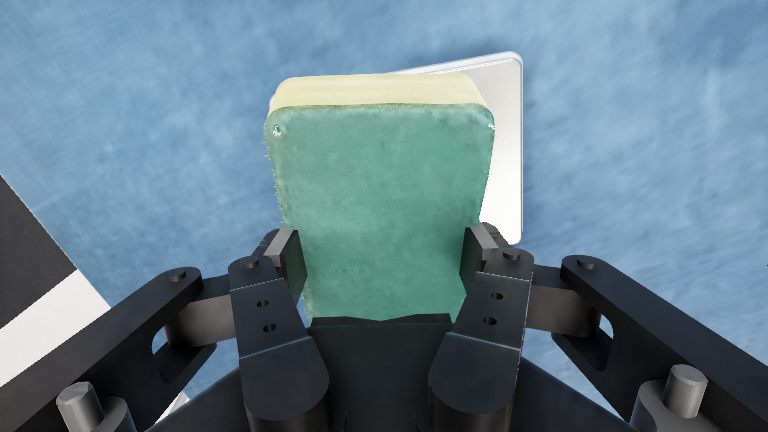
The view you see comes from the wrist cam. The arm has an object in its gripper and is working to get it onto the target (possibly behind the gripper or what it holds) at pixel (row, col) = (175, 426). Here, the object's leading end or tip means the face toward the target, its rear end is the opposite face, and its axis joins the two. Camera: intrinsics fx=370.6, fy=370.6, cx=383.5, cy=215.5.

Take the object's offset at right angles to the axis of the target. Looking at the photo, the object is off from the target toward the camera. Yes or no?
Yes

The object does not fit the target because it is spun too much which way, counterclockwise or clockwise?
clockwise

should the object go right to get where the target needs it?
yes

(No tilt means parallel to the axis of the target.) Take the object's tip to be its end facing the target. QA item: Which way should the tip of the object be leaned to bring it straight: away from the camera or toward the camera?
The tip should be leaned 9.7° away from the camera.

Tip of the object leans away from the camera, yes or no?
No

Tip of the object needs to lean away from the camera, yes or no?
Yes
